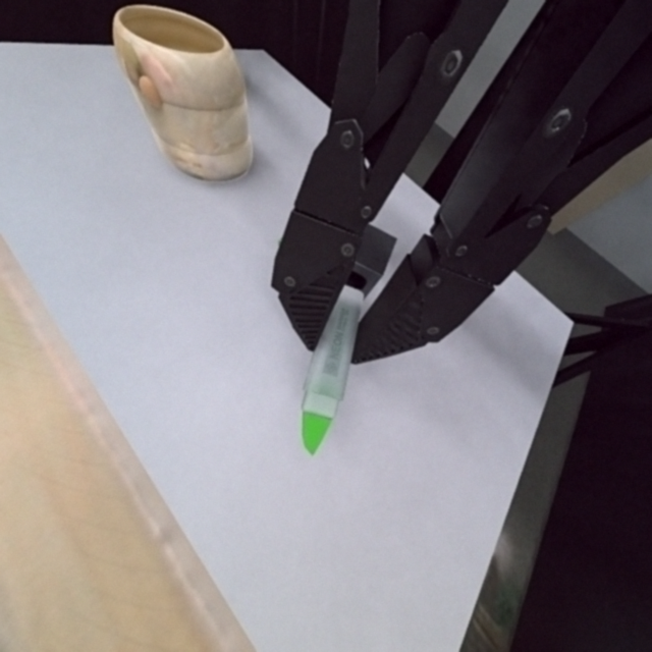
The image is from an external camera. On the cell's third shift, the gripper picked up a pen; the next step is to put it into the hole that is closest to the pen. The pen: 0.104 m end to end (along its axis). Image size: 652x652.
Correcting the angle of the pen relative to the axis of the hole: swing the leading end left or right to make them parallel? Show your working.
Leading end at (347, 291)
50 mm back along its center line: (332, 355)
If it were straight, that would be at (320, 350)
The difference has a component of 13.1 px right
At about 1.6 px/mm, that's 13.1 / 1.6 = 8.2 mm
Its back end leans asin(8.2 / 50) = 9° that way, so its leading end points left
=> Right
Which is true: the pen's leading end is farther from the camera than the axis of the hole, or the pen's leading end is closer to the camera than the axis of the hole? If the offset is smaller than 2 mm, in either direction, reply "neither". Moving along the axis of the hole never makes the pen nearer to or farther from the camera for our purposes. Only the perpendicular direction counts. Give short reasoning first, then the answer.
Leading end at (347, 291), hole at (349, 278)
Gap along the axis ≈ 6.8 mm
Pushed straight in, it lands at (351, 284)
Its miss has a component of 5.3 px farther from the camera
Scale that way ≈ 0.9 px/mm
Offset = 5.3 / 0.9 = 5.9 mm
=> Farther
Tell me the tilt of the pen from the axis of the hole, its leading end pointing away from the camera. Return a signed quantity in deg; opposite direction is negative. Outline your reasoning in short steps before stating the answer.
If it were straight, the pen would be seen about 53° from end-on
It's seen about 54° from end-on
Its back end leans 54 - 53 = 1° farther from the camera, so its leading end points closer to the camera
=> -1
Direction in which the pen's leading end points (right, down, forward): [0.25, -0.88, 0.41]
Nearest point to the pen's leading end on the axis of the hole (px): (346, 284)
